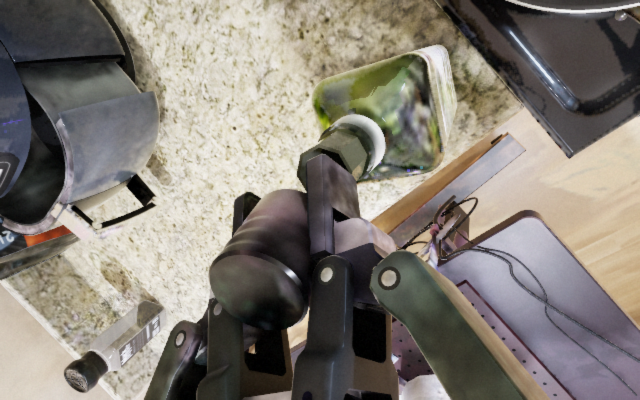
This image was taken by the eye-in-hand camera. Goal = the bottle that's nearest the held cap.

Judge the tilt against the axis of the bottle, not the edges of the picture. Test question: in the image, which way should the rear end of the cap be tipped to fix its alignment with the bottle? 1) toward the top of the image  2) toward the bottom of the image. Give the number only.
1
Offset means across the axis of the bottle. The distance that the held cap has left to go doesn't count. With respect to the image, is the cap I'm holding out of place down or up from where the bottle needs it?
down
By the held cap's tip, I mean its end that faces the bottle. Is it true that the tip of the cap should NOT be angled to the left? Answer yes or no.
yes
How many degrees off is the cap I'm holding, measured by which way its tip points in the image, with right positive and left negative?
-5°
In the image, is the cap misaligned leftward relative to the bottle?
No
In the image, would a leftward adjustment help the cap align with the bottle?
Yes
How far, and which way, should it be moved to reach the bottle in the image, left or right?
1 mm left
